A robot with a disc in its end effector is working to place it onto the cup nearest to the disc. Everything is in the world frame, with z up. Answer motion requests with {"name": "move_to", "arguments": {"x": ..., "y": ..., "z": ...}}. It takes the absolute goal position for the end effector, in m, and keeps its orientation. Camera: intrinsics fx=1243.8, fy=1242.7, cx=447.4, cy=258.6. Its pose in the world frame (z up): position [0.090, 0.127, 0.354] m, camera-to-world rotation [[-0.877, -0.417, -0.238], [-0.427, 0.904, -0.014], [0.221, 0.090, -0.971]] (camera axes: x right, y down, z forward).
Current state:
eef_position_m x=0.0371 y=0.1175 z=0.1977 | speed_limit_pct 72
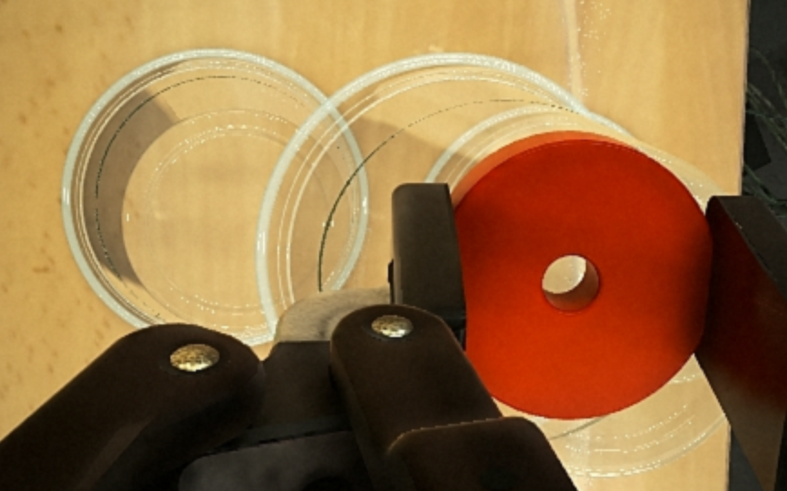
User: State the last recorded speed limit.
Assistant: 72%
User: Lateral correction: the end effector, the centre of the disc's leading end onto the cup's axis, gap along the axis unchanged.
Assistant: {"name": "move_to", "arguments": {"x": 0.0203, "y": 0.1197, "z": 0.1977}}
